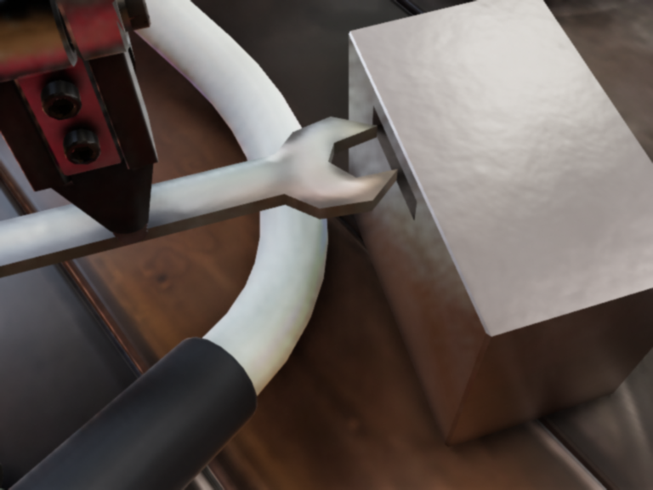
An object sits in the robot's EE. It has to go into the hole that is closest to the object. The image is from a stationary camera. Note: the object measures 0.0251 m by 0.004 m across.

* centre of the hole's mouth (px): (393,161)
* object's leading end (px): (387,153)
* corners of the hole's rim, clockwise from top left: (373,105), (417,201), (414,221), (372,126)
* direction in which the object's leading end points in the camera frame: [0.96, -0.25, 0.15]
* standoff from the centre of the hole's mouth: 2 mm
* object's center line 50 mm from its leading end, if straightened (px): (168,211)
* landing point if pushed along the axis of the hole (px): (394,151)
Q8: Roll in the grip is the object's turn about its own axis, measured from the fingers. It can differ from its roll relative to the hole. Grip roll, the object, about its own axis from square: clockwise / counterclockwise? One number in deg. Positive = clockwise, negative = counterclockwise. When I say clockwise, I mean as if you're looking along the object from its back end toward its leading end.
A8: 0
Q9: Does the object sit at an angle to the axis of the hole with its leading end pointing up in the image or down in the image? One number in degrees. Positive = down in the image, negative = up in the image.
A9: 1
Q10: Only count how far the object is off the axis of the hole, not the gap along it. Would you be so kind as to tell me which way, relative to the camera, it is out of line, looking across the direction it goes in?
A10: Toward the camera
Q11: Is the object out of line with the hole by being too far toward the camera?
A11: Yes
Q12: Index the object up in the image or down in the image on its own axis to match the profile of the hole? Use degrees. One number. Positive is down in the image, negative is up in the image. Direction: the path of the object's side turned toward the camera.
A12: 1
